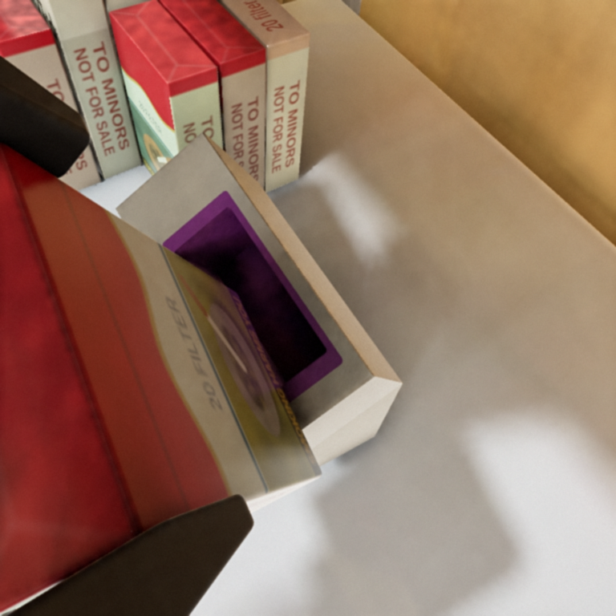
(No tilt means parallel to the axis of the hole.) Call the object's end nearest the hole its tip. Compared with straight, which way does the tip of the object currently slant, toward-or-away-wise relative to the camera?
Away from the camera
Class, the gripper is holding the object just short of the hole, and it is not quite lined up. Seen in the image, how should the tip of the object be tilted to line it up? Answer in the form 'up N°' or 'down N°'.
up 3°
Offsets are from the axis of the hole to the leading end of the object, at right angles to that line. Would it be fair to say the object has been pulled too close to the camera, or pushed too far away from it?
pulled
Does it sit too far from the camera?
No.
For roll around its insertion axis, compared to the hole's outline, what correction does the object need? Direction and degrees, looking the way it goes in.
Counterclockwise 7°
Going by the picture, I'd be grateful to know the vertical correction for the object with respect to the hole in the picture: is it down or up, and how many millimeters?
Up, 27.6 mm
